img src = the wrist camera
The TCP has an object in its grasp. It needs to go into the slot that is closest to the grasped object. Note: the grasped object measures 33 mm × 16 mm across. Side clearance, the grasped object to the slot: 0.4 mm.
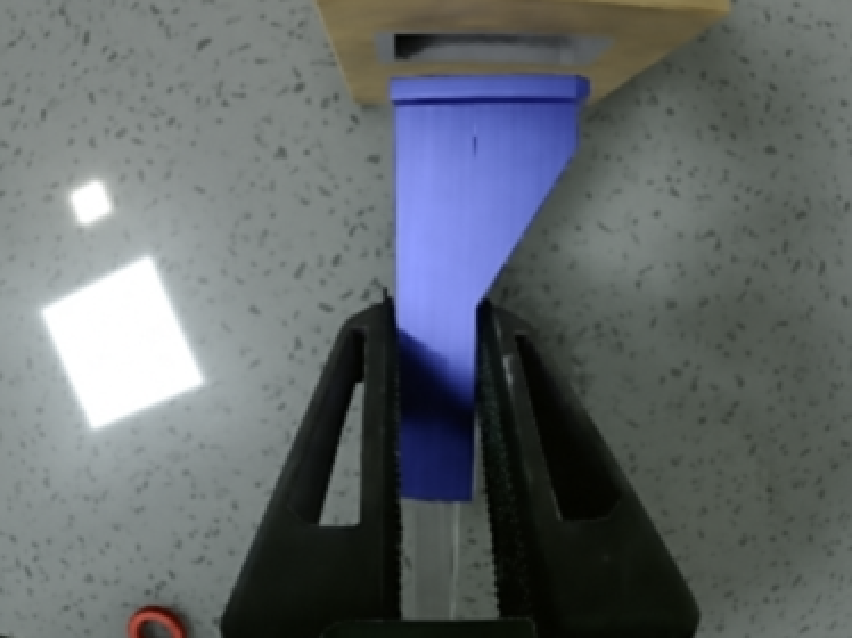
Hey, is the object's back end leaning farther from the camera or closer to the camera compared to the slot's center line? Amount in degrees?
0 deg
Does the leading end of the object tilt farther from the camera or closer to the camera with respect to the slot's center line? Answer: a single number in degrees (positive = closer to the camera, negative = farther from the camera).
0
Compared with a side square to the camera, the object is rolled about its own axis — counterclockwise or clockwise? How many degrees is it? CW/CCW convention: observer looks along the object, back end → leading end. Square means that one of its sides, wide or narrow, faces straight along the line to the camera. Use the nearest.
3 deg counterclockwise
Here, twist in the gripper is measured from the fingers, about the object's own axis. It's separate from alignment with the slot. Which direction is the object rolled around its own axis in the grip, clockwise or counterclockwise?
Counterclockwise
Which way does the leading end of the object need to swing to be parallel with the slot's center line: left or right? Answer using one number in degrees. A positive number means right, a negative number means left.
0
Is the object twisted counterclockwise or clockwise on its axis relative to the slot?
Counterclockwise
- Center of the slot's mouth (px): [491, 48]
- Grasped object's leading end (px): [491, 84]
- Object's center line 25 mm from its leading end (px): [493, 226]
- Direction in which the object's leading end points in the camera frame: [-0.01, -0.99, -0.16]
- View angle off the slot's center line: 74 deg
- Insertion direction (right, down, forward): [-0.02, -0.99, -0.16]
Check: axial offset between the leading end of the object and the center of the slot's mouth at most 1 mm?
No
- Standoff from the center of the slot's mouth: 0.67 cm
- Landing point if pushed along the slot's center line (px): [490, 48]
